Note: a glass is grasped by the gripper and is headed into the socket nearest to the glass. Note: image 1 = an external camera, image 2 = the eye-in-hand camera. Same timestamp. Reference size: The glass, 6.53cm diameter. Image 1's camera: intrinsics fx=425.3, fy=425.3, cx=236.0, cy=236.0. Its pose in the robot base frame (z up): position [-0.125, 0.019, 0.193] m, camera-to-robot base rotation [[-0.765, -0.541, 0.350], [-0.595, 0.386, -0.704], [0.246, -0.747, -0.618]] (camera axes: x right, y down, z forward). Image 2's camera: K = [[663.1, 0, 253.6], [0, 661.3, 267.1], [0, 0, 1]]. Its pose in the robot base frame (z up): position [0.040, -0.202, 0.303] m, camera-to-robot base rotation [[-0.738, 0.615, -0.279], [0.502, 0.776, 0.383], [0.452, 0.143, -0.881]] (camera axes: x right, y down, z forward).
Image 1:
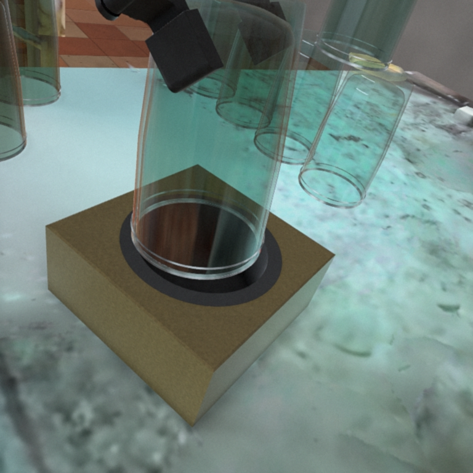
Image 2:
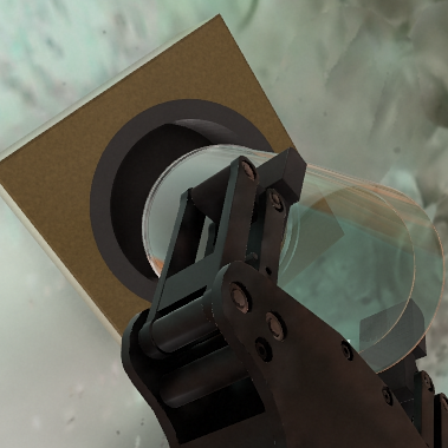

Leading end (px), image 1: (197, 236)
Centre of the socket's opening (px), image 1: (204, 242)
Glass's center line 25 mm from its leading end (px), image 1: (204, 193)
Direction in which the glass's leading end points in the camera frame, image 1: [-0.18, 0.79, 0.58]
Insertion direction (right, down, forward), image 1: [-0.25, 0.75, 0.62]
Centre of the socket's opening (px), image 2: (195, 206)
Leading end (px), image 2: (219, 225)
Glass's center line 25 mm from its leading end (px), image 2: (242, 235)
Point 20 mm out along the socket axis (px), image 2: (214, 209)
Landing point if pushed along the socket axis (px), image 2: (209, 223)
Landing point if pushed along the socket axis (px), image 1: (193, 251)
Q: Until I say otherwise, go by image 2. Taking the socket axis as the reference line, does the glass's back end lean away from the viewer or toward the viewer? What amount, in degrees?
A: 4 degrees toward
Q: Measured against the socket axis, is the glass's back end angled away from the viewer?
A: No
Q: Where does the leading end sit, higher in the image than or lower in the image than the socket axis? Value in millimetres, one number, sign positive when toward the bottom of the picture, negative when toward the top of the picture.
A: 5.7
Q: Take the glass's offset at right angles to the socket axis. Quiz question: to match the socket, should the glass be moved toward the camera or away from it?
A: Toward it
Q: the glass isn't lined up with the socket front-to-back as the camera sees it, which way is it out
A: back, away from the camera
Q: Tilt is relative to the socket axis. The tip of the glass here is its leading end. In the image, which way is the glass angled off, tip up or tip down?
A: Tip up
